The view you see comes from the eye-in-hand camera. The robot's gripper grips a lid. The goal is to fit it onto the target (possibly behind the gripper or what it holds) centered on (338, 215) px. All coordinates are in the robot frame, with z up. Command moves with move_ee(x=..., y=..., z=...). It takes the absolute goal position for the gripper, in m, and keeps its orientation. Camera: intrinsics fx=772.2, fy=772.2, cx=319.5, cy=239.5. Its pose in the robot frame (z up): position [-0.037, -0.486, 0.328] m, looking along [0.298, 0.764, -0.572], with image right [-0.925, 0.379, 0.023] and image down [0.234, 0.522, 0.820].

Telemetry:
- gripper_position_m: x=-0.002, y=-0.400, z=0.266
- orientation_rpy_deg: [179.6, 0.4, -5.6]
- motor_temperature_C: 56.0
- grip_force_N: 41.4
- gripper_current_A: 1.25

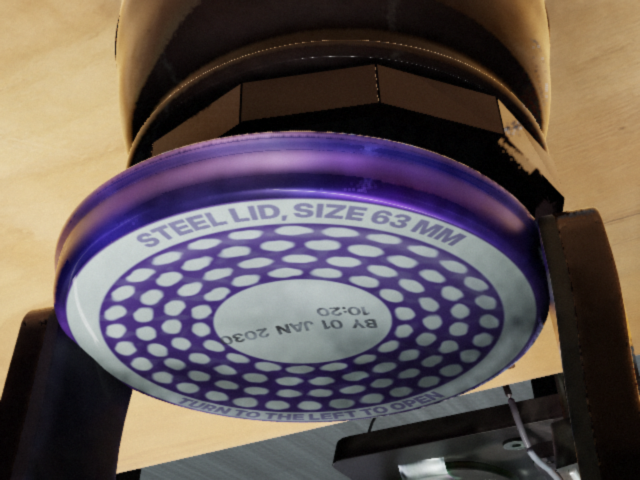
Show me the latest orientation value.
[179.6, 0.4, -5.6]
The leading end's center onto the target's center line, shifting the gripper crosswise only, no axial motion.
move_ee(x=-0.008, y=-0.401, z=0.266)
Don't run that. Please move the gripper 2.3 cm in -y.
move_ee(x=-0.002, y=-0.423, z=0.266)
